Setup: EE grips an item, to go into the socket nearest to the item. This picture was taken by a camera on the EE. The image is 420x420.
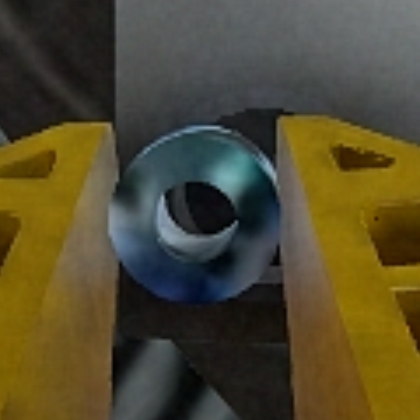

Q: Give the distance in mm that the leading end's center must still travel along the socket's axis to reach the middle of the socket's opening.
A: Hard to tell when looking along the axis: probably 2 to 14 mm. A side view would help.

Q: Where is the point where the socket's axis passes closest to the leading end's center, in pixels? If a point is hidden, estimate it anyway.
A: (257, 214)

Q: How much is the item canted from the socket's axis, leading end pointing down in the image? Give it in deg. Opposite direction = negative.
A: 3

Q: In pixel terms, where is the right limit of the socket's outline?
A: (356, 199)

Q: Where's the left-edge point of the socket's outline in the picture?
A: (172, 195)

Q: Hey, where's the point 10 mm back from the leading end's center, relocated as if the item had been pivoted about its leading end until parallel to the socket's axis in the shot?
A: (189, 220)

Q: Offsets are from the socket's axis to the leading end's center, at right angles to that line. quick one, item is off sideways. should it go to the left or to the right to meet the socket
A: to the right

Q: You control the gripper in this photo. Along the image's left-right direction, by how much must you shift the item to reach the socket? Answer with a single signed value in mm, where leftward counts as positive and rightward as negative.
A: -6.3 mm

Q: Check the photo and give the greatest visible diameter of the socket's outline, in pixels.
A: 184

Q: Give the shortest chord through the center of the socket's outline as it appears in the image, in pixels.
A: 174

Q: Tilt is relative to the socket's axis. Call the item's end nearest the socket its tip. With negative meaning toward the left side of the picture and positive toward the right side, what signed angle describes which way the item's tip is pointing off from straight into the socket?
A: -5°

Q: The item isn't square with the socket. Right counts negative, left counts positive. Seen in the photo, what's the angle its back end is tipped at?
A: -5°

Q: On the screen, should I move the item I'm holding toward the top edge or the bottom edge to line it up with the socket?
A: bottom

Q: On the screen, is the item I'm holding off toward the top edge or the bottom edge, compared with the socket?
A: top

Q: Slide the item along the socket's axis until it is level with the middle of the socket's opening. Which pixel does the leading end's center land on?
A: (213, 184)

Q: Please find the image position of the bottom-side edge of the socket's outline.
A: (262, 284)

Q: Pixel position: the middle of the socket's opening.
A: (263, 198)
